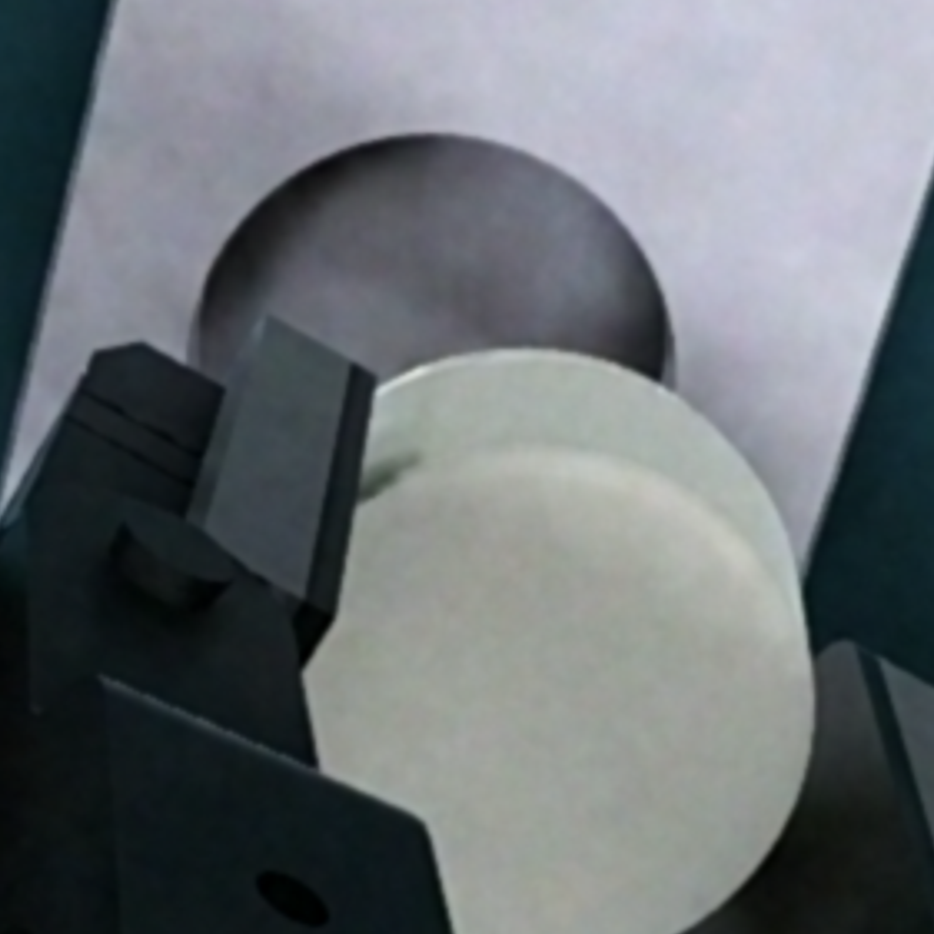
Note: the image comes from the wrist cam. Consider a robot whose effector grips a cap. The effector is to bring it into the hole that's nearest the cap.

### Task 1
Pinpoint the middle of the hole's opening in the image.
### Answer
[430, 380]
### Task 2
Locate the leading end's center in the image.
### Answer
[520, 598]
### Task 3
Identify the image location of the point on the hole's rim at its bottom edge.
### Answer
[429, 613]
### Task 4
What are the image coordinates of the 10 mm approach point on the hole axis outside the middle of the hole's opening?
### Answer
[429, 416]
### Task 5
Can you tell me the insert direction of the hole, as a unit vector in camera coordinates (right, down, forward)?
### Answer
[0.02, -0.33, 0.95]
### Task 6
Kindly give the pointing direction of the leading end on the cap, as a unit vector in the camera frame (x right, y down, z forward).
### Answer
[0.03, -0.38, 0.93]
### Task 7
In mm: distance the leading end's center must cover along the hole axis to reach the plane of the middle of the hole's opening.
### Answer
Unclear when looking along the axis: about 25 to 46 mm. A side view would help.
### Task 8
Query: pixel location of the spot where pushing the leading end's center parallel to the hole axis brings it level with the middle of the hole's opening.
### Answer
[509, 451]
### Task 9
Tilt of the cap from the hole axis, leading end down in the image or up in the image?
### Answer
up
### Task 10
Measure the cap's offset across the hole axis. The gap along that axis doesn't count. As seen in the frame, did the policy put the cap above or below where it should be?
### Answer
Below
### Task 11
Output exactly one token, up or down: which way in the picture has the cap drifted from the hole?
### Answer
down
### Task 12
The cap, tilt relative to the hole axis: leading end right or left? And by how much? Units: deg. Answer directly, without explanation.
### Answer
0 degrees
